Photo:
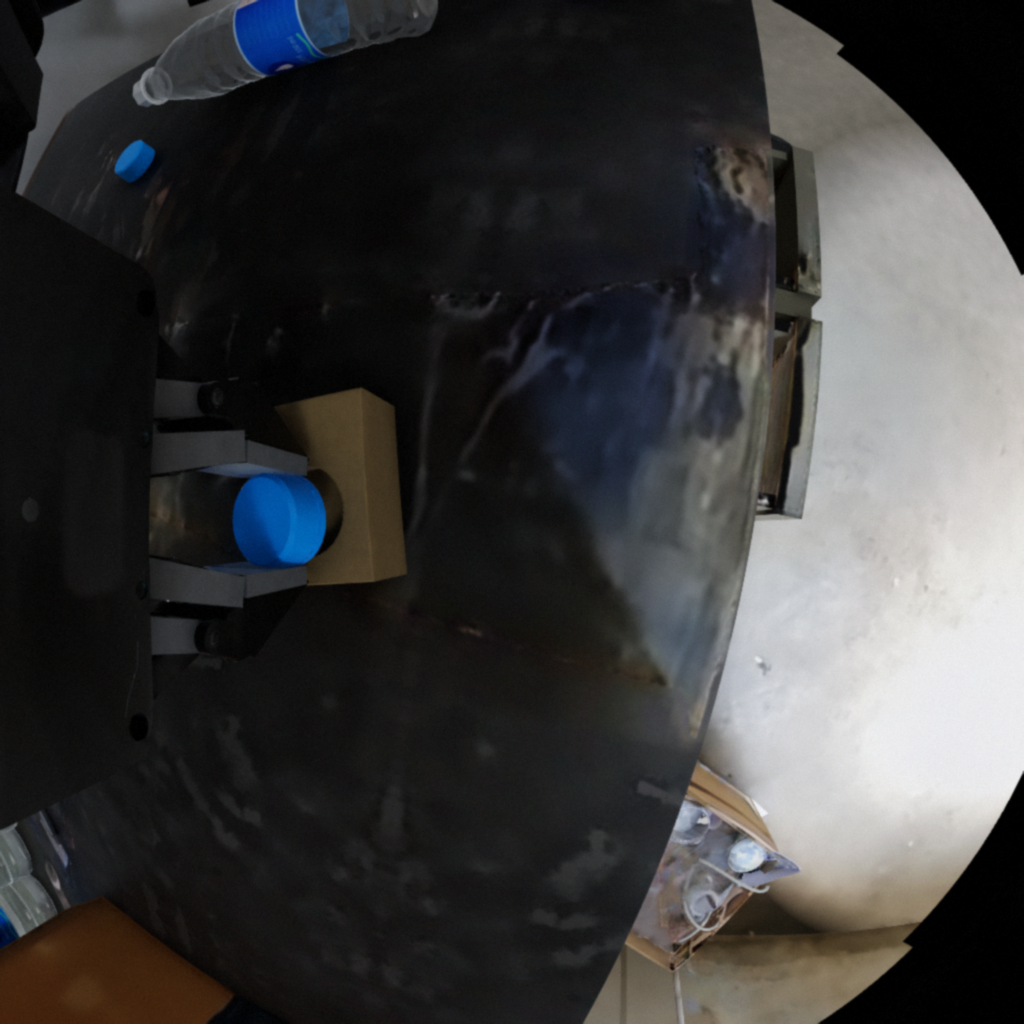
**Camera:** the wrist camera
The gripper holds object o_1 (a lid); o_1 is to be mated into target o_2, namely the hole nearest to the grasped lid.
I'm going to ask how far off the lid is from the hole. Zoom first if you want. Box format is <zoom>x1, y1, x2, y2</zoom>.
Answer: <zoom>190, 380, 410, 600</zoom>
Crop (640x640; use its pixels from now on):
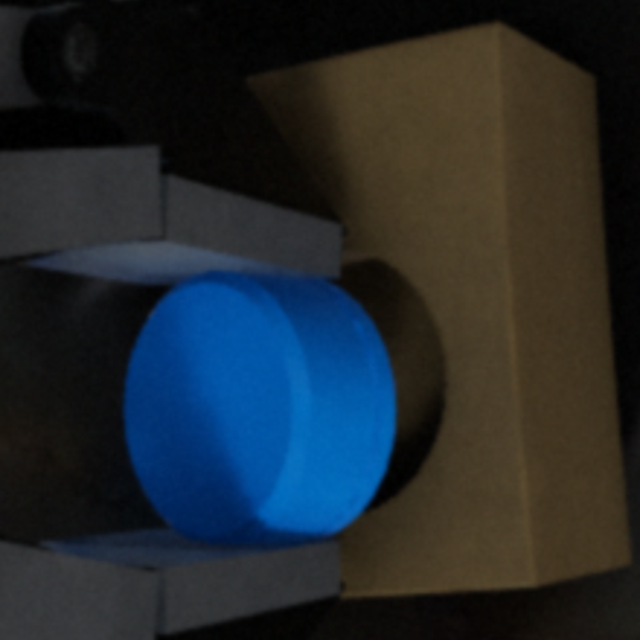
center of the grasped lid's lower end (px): x=299, y=408
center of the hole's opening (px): x=331, y=383
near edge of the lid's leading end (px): x=398, y=413
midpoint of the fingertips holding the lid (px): x=235, y=408
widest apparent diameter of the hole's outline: 267 px
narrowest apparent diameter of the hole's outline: 217 px
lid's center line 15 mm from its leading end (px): x=206, y=409
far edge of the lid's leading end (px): x=210, y=403
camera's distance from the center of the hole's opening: 17.9 cm
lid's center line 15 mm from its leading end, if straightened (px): x=221, y=406
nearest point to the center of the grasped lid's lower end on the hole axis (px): x=299, y=381
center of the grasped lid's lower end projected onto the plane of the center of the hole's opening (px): x=331, y=409
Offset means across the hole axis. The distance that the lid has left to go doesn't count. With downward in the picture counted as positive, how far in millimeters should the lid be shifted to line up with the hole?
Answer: -3 mm
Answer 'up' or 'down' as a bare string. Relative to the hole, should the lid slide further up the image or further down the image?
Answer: up
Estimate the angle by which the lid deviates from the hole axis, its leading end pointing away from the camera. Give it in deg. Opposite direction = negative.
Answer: -8
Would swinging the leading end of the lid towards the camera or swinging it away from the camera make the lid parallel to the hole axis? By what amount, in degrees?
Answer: away, 8°
